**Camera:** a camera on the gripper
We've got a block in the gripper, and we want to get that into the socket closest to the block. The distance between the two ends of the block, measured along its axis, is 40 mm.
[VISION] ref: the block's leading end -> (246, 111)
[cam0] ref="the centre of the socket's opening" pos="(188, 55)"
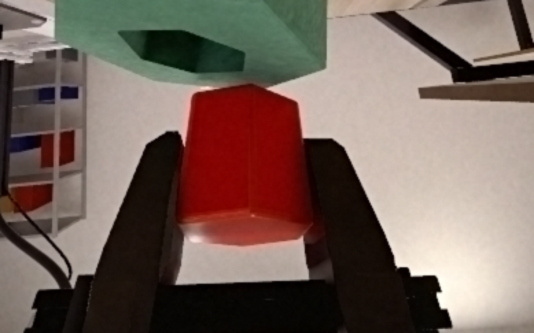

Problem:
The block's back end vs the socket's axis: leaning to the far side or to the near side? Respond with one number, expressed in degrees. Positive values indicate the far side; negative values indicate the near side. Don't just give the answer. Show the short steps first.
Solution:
If it were straight, the block would be seen about 79° from end-on
It's seen about 60° from end-on
Its back end leans 79 - 60 = 19° to the near side, so its leading end points to the far side
Answer: -19

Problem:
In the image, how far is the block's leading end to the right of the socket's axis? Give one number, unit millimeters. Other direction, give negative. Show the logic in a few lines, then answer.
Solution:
Leading end at (246, 111), socket at (188, 55)
Gap along the axis ≈ 12.8 mm
Pushed straight in, it lands at (250, 79)
Its miss has a component of 64.0 px right
Scale that way ≈ 2.72 px/mm
Offset = 64.0 / 2.72 = 23.5 mm
Answer: 23.5

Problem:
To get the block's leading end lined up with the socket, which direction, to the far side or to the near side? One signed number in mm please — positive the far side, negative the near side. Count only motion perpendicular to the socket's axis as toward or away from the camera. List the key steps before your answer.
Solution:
Leading end at (246, 111), socket at (188, 55)
Gap along the axis ≈ 12.8 mm
Pushed straight in, it lands at (250, 79)
Its miss has a component of 14.7 px to the far side
Scale that way ≈ 0.83 px/mm
Offset = 14.7 / 0.83 = 17.7 mm
Answer: -17.7

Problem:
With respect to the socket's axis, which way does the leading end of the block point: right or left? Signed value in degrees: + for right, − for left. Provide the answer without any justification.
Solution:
-4

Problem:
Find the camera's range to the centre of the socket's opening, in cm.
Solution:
11.1 cm

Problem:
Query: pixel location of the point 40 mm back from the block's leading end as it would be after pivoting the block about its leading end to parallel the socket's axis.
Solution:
(231, 233)
